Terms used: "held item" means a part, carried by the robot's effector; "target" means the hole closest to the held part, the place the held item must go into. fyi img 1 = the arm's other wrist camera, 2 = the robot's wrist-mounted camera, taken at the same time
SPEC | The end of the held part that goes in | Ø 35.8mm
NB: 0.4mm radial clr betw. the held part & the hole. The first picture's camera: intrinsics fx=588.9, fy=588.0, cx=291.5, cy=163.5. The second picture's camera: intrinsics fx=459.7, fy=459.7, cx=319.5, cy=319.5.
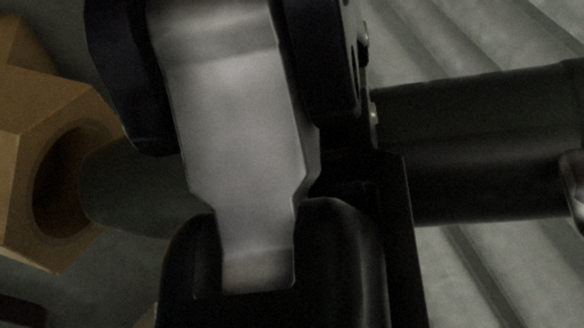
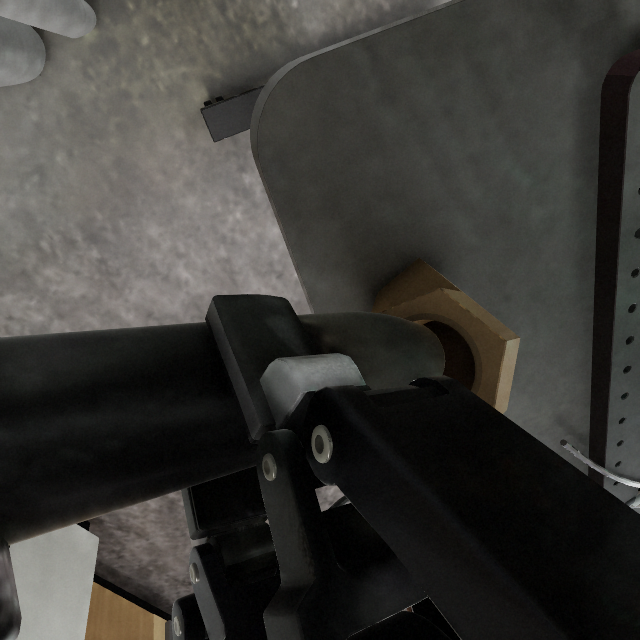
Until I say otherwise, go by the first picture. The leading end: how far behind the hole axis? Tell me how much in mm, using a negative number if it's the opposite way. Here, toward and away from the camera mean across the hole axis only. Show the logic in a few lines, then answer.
The first picture: leading end at (99, 187), hole at (75, 182)
The second picture: leading end at (419, 356), hole at (426, 367)
Let g be the gap along the axis, d the offset away from the first picture's camera, and s the offset downward in the first picture
s ≈ -0.6 mm
In the first picture it looks 7.2 mm out along the axis: 0.81 g + 0.58 d = 7.2
In the second picture it looks -4.4 mm across the axis (down is positive): -0.97 d + 0.24 s = -4.4
Solving: g = 5.7 mm, d = 4.4 mm
Final answer: +4.4

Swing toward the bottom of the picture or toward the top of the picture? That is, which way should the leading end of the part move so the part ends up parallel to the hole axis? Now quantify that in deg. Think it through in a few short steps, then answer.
Leading end at (99, 187)
50 mm back along its center line: (246, 172)
If it were straight, that would be at (241, 230)
The difference has a component of 57.2 px toward the top of the picture
At about 3.41 px/mm, that's 57.2 / 3.41 = 16.8 mm
Its rear end leans asin(16.8 / 50) = 20° that way, so its leading end points toward the bottom of the picture
Final answer: 20° up
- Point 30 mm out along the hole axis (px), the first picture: (158, 207)
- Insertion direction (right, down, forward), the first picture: [-0.93, -0.24, 0.29]
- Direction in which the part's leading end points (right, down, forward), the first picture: [-0.96, 0.10, 0.27]
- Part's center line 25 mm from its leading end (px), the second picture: (372, 366)
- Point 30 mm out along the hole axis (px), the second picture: (397, 375)
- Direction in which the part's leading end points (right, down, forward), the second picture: [0.77, -0.07, 0.64]
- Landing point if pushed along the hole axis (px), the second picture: (423, 355)
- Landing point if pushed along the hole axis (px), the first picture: (84, 183)
